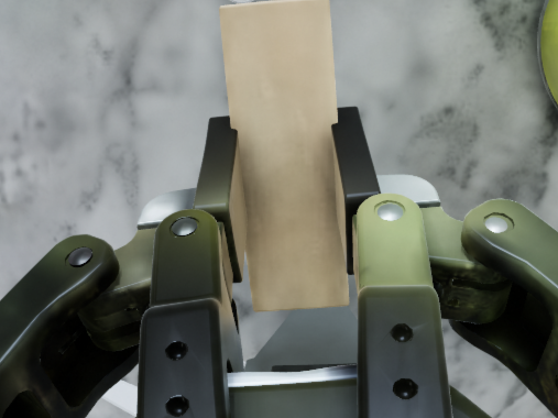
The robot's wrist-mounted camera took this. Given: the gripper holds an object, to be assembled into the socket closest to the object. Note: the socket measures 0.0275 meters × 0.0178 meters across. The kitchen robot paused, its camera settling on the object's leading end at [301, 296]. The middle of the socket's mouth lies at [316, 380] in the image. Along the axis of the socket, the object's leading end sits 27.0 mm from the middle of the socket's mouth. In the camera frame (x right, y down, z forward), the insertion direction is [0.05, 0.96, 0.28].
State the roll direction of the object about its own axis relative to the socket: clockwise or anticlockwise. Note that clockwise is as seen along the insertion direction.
anticlockwise

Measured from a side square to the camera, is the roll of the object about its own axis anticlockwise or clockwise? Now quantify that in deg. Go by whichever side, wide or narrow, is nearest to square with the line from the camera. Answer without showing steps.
clockwise, 2.9°

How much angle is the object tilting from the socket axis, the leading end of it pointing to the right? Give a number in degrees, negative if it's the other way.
1.3

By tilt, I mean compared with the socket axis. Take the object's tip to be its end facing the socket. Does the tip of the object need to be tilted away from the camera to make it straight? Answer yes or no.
no

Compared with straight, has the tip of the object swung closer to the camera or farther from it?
farther

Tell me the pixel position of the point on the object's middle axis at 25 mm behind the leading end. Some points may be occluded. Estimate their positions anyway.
[293, 208]

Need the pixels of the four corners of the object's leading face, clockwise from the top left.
[257, 287], [346, 281], [349, 306], [253, 313]

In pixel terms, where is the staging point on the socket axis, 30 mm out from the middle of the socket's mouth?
[310, 285]

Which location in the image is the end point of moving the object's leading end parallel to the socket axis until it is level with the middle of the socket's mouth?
[307, 381]

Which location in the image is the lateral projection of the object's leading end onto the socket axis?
[311, 295]
